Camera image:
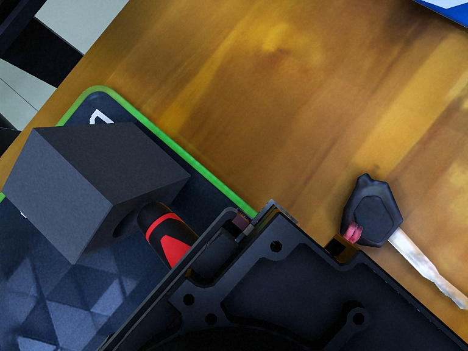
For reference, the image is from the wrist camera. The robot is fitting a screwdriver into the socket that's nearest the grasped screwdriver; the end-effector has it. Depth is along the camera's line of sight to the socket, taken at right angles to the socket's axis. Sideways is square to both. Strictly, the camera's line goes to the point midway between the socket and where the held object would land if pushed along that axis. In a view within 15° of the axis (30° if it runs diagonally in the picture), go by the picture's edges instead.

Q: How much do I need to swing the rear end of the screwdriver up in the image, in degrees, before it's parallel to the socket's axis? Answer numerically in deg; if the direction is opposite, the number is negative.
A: 5
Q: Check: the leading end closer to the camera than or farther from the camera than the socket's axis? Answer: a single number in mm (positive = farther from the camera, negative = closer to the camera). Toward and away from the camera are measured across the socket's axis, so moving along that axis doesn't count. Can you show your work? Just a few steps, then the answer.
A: Leading end at (145, 209), socket at (131, 220)
Gap along the axis ≈ 3.1 mm
Pushed straight in, it lands at (141, 204)
Its miss has a component of 3.5 px closer to the camera
Scale that way ≈ 0.55 px/mm
Offset = 3.5 / 0.55 = 6.4 mm
So: -6.4
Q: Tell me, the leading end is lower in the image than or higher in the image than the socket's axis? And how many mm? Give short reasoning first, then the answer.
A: Leading end at (145, 209), socket at (131, 220)
Gap along the axis ≈ 3.1 mm
Pushed straight in, it lands at (141, 204)
Its miss has a component of 18.2 px up in the image
Scale that way ≈ 2.05 px/mm
Offset = 18.2 / 2.05 = 8.9 mm
So: Higher, 8.9 mm
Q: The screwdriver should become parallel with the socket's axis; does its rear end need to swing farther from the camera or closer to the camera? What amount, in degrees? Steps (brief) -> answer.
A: If it were straight, the screwdriver would be seen about 75° from end-on
It's seen about 61° from end-on
Its rear end leans 75 - 61 = 14° closer to the camera, so its leading end points farther from the camera
So: Farther, 14 degrees
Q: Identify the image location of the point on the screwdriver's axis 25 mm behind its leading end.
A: (176, 244)
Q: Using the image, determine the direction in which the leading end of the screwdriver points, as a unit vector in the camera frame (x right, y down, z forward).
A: [-0.67, -0.63, 0.39]
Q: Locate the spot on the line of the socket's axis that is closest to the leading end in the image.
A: (135, 224)
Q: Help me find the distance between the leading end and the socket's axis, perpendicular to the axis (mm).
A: 10.9 mm
